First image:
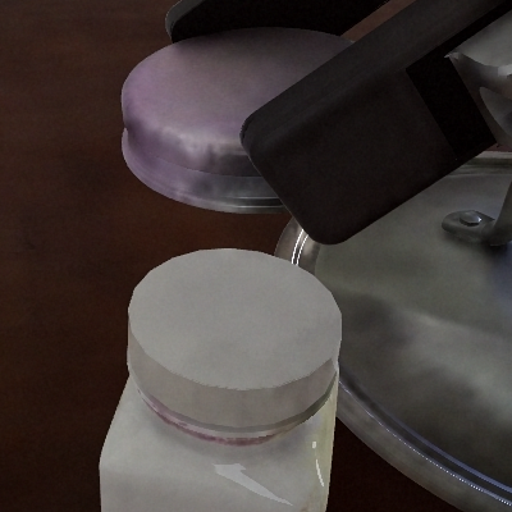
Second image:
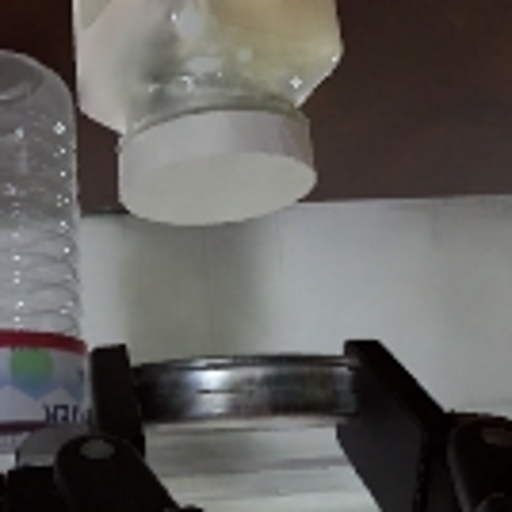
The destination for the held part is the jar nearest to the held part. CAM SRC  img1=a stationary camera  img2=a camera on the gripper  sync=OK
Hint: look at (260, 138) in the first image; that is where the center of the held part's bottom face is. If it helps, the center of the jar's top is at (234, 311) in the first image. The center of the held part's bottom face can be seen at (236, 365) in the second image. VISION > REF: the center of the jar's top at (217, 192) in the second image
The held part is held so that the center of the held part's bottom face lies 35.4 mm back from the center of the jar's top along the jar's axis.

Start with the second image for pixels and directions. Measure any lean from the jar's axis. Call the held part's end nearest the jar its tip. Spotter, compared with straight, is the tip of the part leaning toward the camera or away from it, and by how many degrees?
Toward the camera, 4.9°
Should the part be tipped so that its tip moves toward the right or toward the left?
Its tip should move toward the left.
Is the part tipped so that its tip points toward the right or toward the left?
Its tip points toward the right.
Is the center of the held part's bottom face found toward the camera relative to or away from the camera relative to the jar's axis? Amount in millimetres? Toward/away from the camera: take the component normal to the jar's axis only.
Toward, 2.0 mm
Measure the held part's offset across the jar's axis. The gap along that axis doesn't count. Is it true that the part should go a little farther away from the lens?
Yes
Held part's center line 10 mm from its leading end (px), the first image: (258, 81)
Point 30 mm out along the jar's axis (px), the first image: (246, 169)
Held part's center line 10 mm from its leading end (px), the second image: (239, 420)
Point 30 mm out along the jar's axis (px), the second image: (233, 339)
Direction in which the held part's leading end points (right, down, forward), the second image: [-0.02, -0.98, 0.22]
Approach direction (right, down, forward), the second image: [-0.05, -0.95, 0.31]
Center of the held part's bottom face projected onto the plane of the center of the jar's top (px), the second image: (217, 188)
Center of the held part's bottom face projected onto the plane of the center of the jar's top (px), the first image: (244, 308)
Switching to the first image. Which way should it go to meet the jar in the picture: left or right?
Left
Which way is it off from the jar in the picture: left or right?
Right
